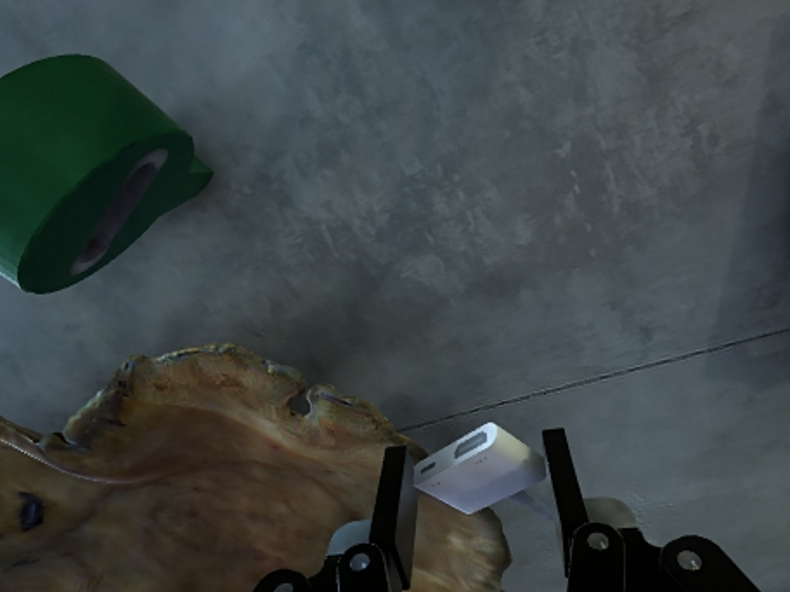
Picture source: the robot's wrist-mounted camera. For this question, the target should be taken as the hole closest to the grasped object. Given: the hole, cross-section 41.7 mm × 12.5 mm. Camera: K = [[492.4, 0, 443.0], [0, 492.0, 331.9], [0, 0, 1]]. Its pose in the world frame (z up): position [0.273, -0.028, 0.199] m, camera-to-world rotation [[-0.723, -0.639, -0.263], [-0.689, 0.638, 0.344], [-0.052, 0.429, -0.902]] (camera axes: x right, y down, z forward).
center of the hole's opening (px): x=118, y=214
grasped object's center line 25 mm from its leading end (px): x=502, y=485
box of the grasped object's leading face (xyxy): [409, 423, 496, 485]
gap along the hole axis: 121.3 mm
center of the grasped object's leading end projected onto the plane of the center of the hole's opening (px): x=100, y=176
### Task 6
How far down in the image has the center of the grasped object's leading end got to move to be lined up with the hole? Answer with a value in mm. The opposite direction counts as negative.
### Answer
5.1
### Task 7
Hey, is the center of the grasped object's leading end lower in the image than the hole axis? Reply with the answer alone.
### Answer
no
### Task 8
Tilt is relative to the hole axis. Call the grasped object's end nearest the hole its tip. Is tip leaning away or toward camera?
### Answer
toward
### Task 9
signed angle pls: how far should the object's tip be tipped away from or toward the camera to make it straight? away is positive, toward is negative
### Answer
+12°
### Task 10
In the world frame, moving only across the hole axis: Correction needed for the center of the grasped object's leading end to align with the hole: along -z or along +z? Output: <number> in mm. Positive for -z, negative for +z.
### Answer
20.7
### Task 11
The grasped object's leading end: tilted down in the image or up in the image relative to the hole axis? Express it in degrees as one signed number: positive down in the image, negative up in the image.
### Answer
7
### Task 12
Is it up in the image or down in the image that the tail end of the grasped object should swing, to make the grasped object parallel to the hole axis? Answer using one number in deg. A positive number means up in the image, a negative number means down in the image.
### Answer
-7
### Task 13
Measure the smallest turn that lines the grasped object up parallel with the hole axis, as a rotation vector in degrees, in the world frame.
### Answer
[0, 14, 1]
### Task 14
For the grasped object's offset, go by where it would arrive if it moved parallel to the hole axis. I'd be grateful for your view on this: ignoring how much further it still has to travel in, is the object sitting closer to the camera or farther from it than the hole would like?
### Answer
closer
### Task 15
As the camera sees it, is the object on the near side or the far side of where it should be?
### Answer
the near side
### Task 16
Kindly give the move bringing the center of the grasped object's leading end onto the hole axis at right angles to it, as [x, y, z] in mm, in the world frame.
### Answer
[0.0, 19.3, -20.7]
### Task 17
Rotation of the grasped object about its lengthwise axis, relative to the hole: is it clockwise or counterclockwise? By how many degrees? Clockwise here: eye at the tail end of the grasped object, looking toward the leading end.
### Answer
10 degrees counterclockwise
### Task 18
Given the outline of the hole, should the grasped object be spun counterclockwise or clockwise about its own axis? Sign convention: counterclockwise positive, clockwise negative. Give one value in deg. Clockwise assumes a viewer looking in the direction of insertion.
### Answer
-10
